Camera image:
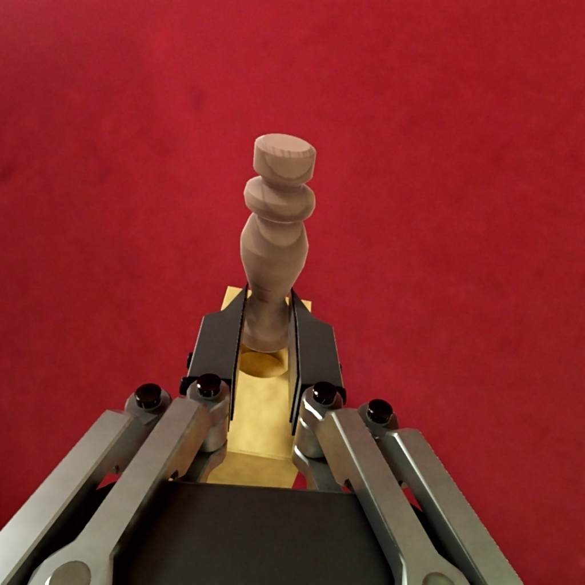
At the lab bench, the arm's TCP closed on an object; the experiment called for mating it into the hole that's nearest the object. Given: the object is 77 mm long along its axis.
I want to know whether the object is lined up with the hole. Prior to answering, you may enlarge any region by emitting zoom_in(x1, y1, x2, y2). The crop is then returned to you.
zoom_in(130, 140, 430, 440)
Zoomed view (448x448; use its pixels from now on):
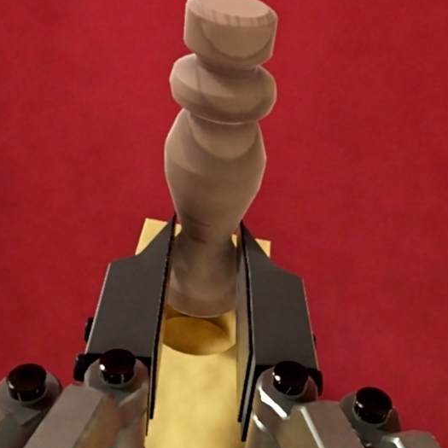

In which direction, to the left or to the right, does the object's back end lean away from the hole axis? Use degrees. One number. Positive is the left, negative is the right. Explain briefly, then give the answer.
Leading end at (199, 291)
50 mm back along its center line: (228, 131)
If it were straight, that would be at (230, 135)
The difference has a component of 2.0 px to the left
At about 4.63 px/mm, that's 2.0 / 4.63 = 0.4 mm
Its back end leans asin(0.4 / 50) = 0° that way
Final answer: 0

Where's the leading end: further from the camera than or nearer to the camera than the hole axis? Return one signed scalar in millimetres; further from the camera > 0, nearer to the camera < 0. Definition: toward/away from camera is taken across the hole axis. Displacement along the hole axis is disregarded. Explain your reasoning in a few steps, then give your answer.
Leading end at (199, 291), hole at (195, 319)
Gap along the axis ≈ 7.4 mm
Pushed straight in, it lands at (195, 309)
Its miss has a component of 9.5 px further from the camera
Scale that way ≈ 2.8 px/mm
Offset = 9.5 / 2.8 = 3.4 mm
Final answer: 3.4

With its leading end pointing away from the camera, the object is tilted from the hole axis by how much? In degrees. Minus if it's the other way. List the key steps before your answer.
If it were straight, the object would be seen about 43° from end-on
It's seen about 44° from end-on
Its back end leans 44 - 43 = 1° further from the camera, so its leading end points nearer to the camera
Final answer: -1
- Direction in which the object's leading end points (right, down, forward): [-0.17, 0.76, 0.63]
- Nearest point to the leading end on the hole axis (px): (199, 301)
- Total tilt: 1 degree
